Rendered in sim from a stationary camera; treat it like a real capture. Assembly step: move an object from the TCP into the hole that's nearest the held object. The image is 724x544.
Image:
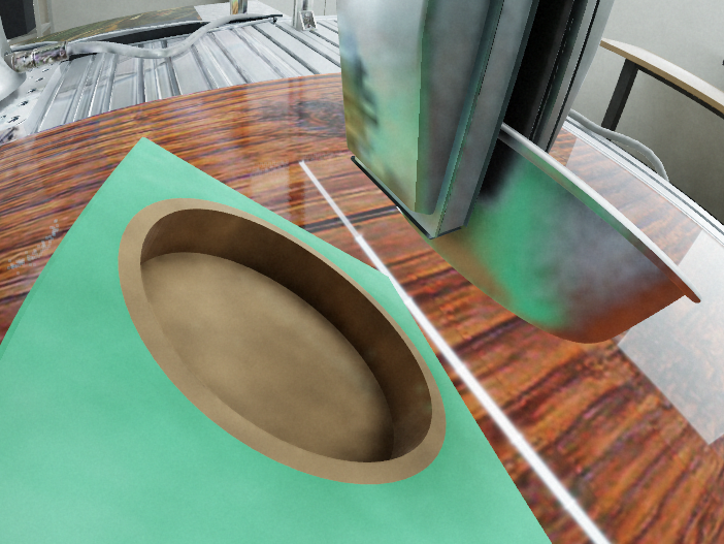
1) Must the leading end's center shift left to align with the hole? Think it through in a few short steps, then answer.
Leading end at (491, 254), hole at (301, 314)
Gap along the axis ≈ 32.1 mm
Pushed straight in, it lands at (396, 360)
Its miss has a component of 101.7 px right
Scale that way ≈ 4.71 px/mm
Offset = 101.7 / 4.71 = 21.6 mm
=> yes
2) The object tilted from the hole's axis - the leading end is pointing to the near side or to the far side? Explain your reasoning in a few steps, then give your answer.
Leading end at (491, 254)
20 mm back along its center line: (549, 178)
If it were straight, that would be at (551, 181)
The difference has a component of 3.1 px to the near side
At about 0.97 px/mm, that's 3.1 / 0.97 = 3.2 mm
Its back end leans asin(3.2 / 20) = 9° that way, so its leading end points to the far side
=> far side
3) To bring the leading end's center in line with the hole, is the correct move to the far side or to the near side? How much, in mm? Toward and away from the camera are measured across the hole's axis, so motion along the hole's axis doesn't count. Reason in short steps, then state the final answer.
Leading end at (491, 254), hole at (301, 314)
Gap along the axis ≈ 32.1 mm
Pushed straight in, it lands at (396, 360)
Its miss has a component of 27.0 px to the far side
Scale that way ≈ 2.0 px/mm
Offset = 27.0 / 2.0 = 13.5 mm
=> near side, 13.5 mm
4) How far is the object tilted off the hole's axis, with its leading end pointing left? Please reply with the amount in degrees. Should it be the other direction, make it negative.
-3
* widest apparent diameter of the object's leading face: 261 px
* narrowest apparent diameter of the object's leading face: 64 px
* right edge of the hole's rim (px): (431, 422)
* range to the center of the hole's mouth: 8.2 cm
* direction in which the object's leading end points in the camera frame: [-0.53, 0.77, 0.34]
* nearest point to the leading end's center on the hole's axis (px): (403, 186)
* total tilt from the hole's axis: 10°
